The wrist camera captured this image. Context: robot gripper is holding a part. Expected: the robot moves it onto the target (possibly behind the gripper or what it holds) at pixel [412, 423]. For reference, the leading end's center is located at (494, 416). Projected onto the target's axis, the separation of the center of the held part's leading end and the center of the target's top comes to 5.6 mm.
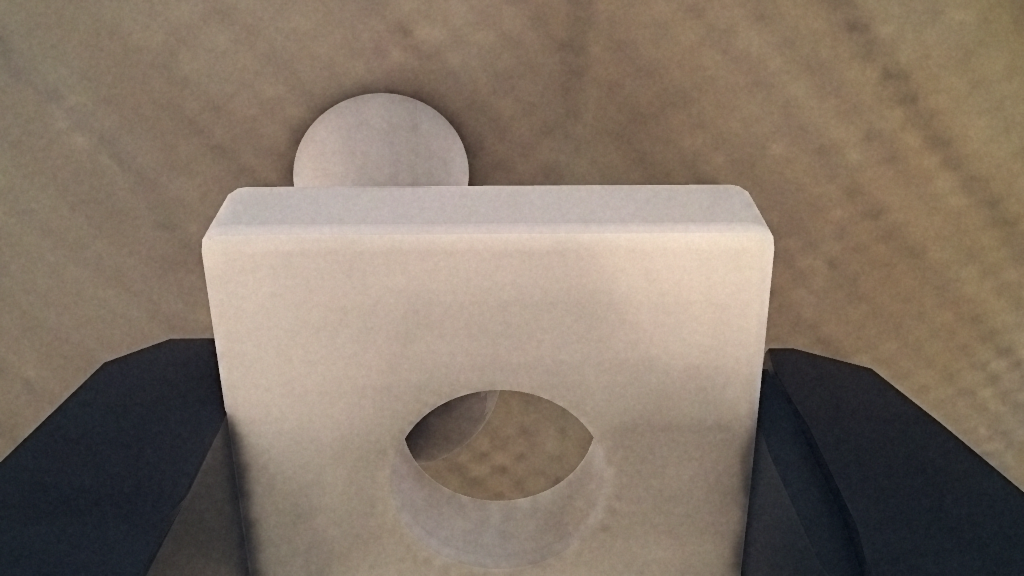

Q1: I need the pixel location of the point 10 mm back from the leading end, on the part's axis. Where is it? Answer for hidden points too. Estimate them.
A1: (494, 481)
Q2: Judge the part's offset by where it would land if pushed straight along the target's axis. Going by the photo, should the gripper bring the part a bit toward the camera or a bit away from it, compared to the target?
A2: A bit away from the camera, 3.1 mm.
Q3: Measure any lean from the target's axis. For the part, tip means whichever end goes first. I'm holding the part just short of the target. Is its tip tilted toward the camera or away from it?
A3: Away from the camera.
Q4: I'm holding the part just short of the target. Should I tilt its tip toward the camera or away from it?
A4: Toward the camera.
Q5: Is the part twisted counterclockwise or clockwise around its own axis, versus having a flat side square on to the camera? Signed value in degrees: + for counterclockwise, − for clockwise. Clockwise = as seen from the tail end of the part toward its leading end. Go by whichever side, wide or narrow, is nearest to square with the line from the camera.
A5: 1
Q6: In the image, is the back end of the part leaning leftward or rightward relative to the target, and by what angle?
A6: Leftward, 7°
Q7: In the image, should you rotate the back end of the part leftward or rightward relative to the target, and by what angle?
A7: Rightward, 7°
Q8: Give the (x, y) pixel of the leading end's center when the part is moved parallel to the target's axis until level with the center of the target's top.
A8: (486, 382)
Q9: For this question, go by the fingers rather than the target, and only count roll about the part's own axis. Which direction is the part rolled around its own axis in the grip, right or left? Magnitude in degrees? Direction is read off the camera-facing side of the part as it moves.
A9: left, 1°
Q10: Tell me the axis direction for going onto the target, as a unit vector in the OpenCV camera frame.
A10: [-0.15, -0.48, 0.87]
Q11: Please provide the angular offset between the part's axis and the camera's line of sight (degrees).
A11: 33°
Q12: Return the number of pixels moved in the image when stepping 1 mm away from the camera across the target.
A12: 8.5
